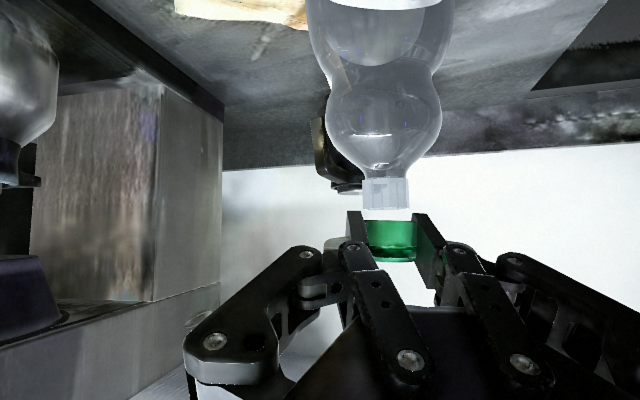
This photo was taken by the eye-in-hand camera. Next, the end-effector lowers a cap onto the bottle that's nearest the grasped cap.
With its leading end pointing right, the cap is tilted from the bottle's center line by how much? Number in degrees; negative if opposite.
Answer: 2.2
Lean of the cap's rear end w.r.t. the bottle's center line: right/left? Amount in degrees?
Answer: Left, 2.2 degrees
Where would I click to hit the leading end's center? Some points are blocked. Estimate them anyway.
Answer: (386, 220)
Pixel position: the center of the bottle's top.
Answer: (386, 209)
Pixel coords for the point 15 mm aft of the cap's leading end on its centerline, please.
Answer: (386, 249)
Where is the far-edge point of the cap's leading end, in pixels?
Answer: (386, 221)
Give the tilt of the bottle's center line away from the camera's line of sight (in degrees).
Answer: 86.4 degrees
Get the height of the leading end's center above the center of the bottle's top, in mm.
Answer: 6.5 mm
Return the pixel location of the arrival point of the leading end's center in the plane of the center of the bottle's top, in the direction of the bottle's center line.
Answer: (386, 208)
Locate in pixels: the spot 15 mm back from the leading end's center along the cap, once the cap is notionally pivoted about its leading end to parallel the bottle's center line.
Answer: (387, 249)
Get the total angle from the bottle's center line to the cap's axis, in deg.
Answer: 2.3 degrees
